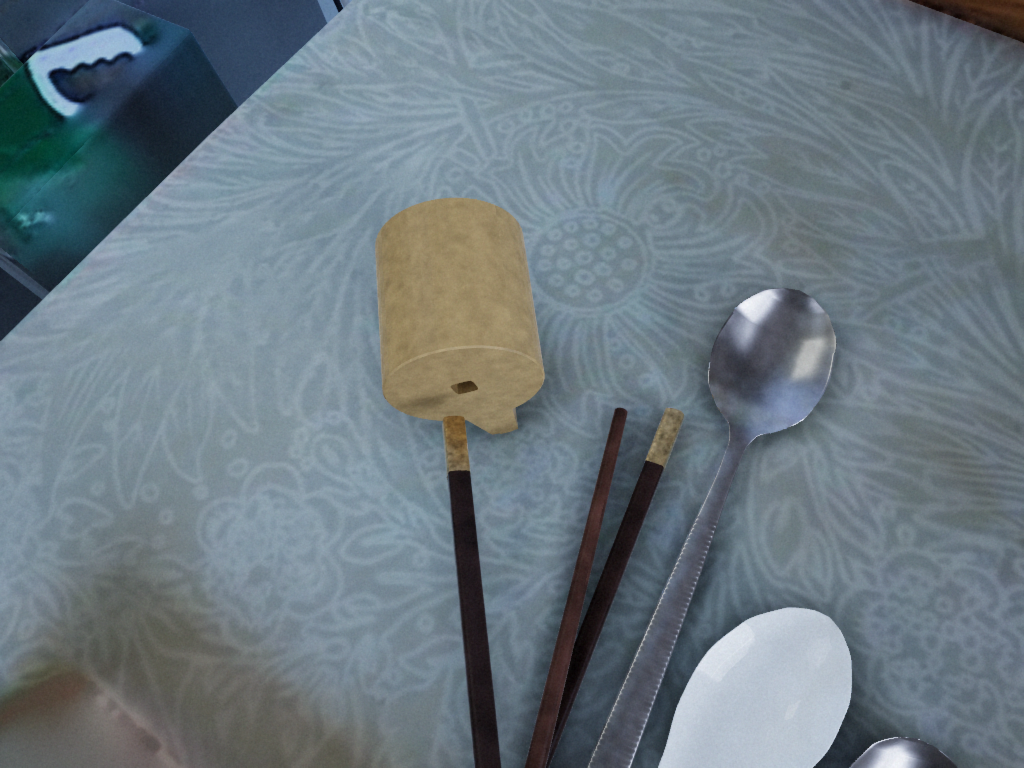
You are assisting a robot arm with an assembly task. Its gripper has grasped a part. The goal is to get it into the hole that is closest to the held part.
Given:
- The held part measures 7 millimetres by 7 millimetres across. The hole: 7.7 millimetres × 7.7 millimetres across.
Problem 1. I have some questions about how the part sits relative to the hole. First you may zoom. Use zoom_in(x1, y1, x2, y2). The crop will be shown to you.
zoom_in(380, 330, 550, 500)
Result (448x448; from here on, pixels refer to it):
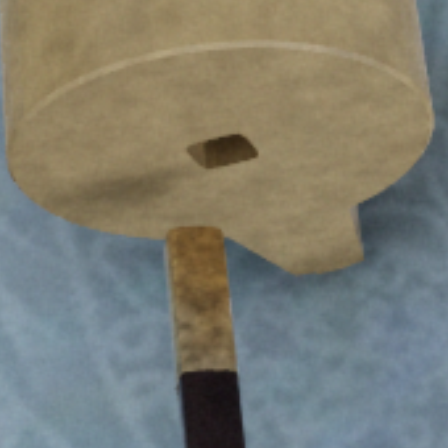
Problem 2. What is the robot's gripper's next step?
Tilt the part's tail end 15° away from the viewer, pivoting on its leading end. Turn it 26° anticlockwise, as seen from its tail end. Shift the part 5 mm to the right and 3 mm toward the viewer. Then guide it straight in.
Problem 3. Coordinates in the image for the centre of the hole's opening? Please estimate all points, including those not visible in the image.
(222, 151)
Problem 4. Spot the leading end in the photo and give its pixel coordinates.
(192, 239)
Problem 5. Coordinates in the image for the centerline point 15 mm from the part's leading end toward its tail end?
(202, 338)
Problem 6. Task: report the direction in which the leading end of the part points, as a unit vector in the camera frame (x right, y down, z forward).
[-0.13, -0.75, 0.65]
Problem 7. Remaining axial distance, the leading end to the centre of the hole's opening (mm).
10 mm
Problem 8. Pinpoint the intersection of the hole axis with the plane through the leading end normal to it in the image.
(230, 224)
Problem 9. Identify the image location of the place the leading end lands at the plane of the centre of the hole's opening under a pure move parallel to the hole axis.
(186, 166)
